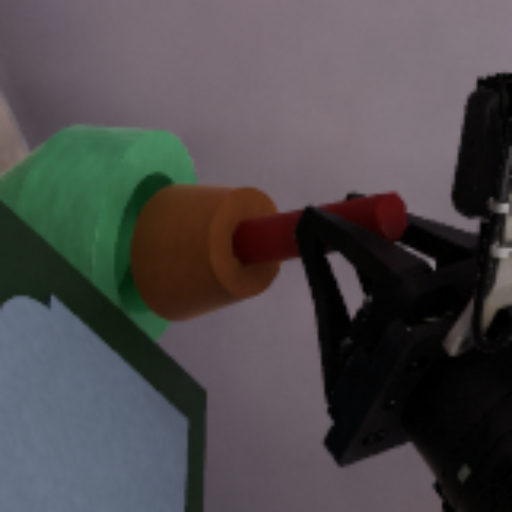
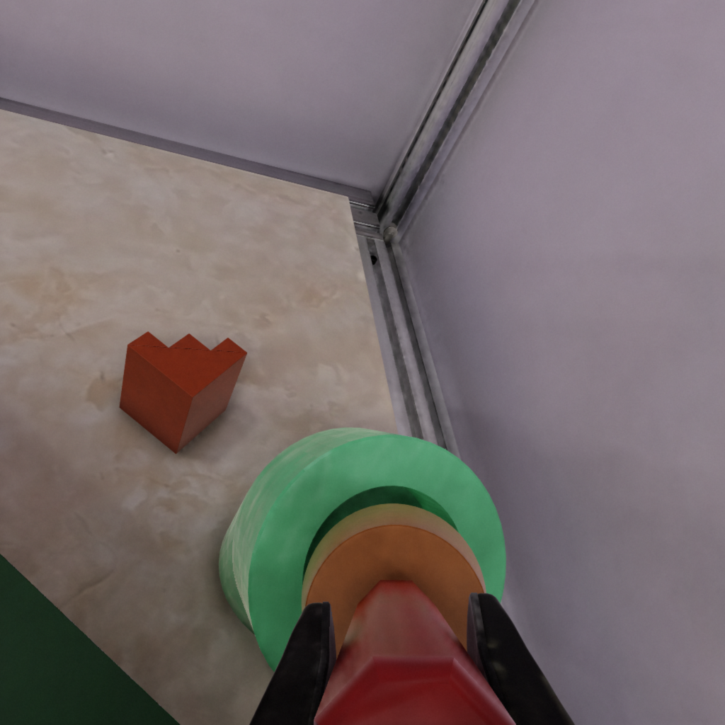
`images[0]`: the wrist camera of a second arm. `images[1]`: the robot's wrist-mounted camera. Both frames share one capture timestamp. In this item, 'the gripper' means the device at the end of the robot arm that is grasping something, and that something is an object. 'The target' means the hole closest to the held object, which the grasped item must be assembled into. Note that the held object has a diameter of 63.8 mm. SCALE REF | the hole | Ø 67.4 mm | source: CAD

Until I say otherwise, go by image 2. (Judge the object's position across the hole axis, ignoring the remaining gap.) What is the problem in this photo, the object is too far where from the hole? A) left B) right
A
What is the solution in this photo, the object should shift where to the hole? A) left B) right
B
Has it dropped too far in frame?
Yes
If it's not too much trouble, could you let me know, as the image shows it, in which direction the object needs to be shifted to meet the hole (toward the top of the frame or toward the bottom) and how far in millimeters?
Toward the top of the frame, 1.0 mm
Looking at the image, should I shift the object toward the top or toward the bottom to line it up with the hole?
Shift it toward the top of the image.
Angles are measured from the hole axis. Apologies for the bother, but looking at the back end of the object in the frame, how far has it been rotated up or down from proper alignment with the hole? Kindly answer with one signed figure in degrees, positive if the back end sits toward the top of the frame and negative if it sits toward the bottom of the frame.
+14°
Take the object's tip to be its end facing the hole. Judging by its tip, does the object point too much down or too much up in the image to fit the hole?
down
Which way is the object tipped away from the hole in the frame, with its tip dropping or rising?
dropping
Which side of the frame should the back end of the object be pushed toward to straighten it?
Right
